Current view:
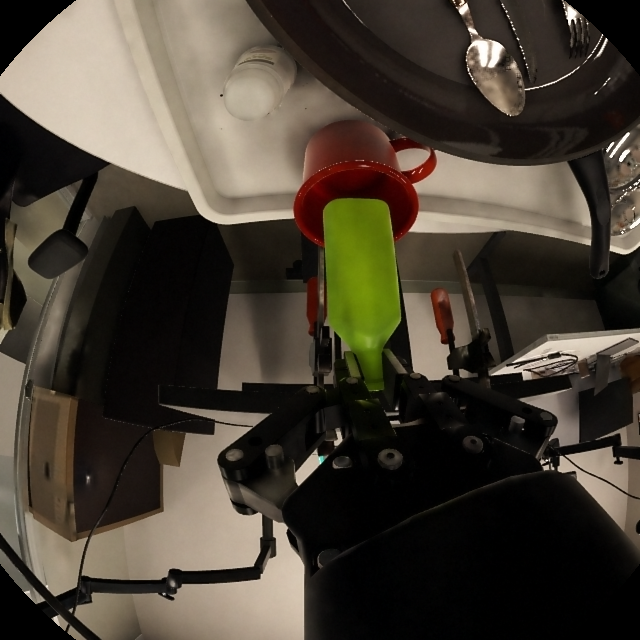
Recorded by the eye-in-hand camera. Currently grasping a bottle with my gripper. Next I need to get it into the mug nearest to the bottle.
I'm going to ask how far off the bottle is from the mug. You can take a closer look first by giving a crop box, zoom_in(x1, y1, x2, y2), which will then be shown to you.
zoom_in(170, 110, 540, 480)
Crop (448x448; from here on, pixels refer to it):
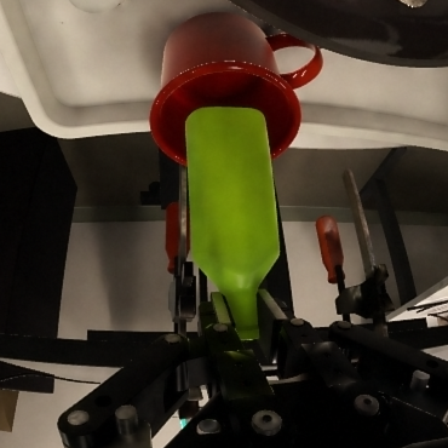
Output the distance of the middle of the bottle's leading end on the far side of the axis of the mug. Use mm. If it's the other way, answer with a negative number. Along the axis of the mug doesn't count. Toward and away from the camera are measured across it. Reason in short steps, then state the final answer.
Leading end at (225, 120), mug at (226, 127)
Gap along the axis ≈ 5.3 mm
Pushed straight in, it lands at (224, 114)
Its miss has a component of 13.4 px nearer to the camera
Scale that way ≈ 1.22 px/mm
Offset = 13.4 / 1.22 = 11.0 mm
=> -11.0
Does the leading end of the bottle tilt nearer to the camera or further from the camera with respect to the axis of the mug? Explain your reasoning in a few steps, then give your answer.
Leading end at (225, 120)
50 mm back along its center line: (232, 205)
If it were straight, that would be at (233, 192)
The difference has a component of 15.4 px further from the camera
At about 1.11 px/mm, that's 15.4 / 1.11 = 13.9 mm
Its back end leans asin(13.9 / 50) = 16° that way, so its leading end points nearer to the camera
=> nearer
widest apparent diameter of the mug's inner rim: 137 px
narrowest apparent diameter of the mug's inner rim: 98 px
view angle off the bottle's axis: 59°
